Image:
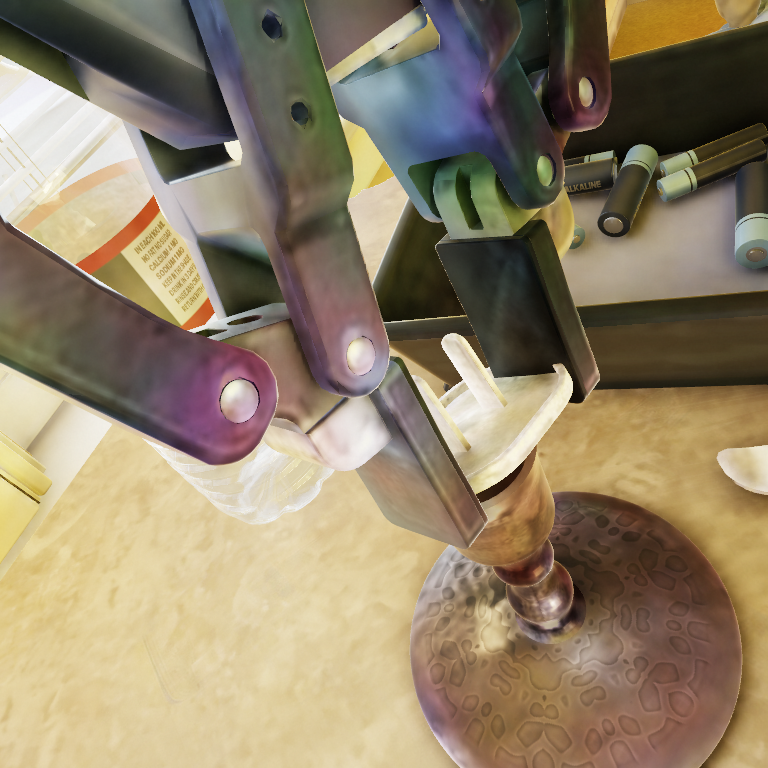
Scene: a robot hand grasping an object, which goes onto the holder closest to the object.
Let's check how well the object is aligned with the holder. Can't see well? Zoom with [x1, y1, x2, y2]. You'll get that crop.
[290, 300, 680, 690]
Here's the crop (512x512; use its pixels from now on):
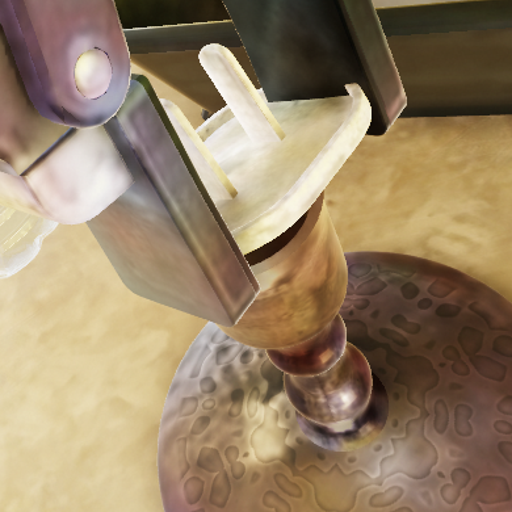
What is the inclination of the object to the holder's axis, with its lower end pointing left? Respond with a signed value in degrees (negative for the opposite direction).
-7
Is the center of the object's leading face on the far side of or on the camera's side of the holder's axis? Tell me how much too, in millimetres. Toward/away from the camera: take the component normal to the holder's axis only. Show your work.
Lower end at [250, 174], holder at [231, 200]
Gap along the axis ≈ 8.7 mm
Pushed straight on, it lands at [267, 207]
Its miss has a component of 21.9 px towards the camera
Scale that way ≈ 4.97 px/mm
Offset = 21.9 / 4.97 = 4.4 mm
=> camera's side, 4.4 mm
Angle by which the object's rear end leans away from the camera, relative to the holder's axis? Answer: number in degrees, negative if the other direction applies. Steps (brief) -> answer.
Lower end at [250, 174]
10 mm back along its center line: [215, 122]
If it were straight, that would be at [230, 131]
The difference has a component of 19.0 px away from the camera
At about 4.98 px/mm, that's 19.0 / 4.98 = 3.8 mm
Its rear end leans asin(3.8 / 10) = 22° that way, so its lower end points towards the camera
=> +22
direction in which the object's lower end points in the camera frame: [0.55, 0.77, 0.31]
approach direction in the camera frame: [0.38, 0.64, 0.66]
